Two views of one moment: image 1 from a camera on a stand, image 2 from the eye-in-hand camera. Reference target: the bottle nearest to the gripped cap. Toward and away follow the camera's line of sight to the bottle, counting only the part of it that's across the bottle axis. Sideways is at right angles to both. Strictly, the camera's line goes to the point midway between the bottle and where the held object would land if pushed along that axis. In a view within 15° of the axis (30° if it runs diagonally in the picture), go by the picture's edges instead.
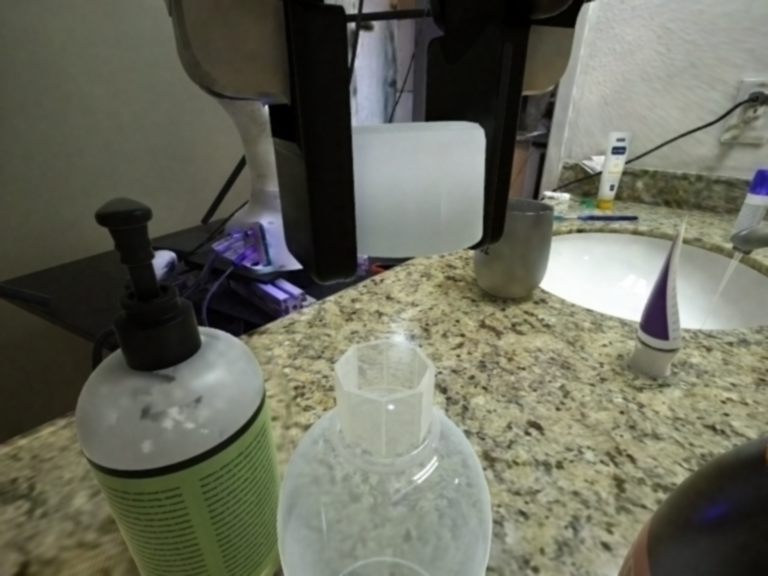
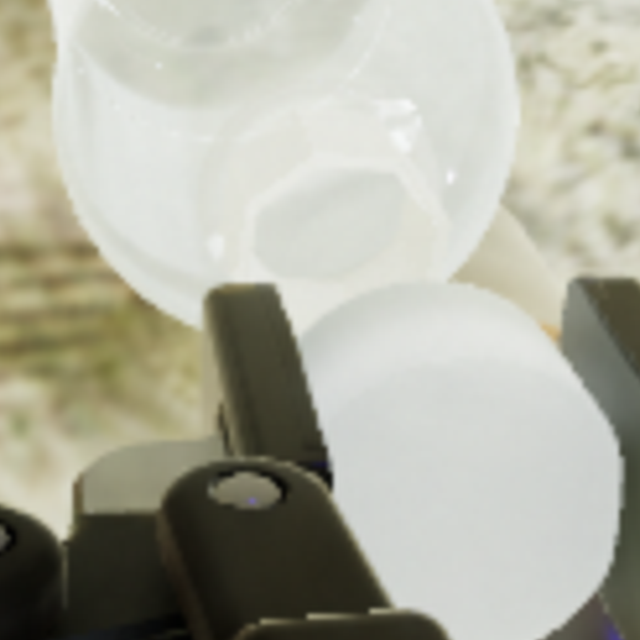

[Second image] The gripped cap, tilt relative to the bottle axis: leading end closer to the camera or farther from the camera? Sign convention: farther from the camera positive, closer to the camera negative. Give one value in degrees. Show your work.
If it were straight, the gripped cap would be seen about 30° from end-on
It's seen about 25° from end-on
Its back end leans 30 - 25 = 5° closer to the camera, so its leading end points farther from the camera
=> 5
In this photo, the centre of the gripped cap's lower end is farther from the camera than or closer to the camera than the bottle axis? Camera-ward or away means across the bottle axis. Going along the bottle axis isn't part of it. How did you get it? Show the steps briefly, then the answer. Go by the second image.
The second image: leading end at (416, 430), bottle at (342, 255)
The first image: leading end at (403, 235), bottle at (384, 366)
Let g be the gap along the axis, d the offset away from the second image's camera, and s the offset to the right in the second image
s ≈ 0.0 mm
In the second image it looks 17.3 mm out along the axis: 0.4 g + 0.91 d = 17.3
In the first image it looks 24.3 mm out along the axis: 0.8 g - 0.38 d + 0.47 s = 24.3
Solving: g = 32.6 mm, d = 4.7 mm
=> farther
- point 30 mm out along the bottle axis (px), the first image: (385, 244)
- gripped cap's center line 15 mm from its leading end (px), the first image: (401, 151)
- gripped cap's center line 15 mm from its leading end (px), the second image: (450, 500)
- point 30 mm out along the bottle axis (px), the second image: (394, 377)
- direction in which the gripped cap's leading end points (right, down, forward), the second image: [0.00, -0.34, 0.94]
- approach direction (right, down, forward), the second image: [-0.01, -0.41, 0.91]
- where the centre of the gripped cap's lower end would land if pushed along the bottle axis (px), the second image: (356, 290)
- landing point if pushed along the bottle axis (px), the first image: (400, 374)
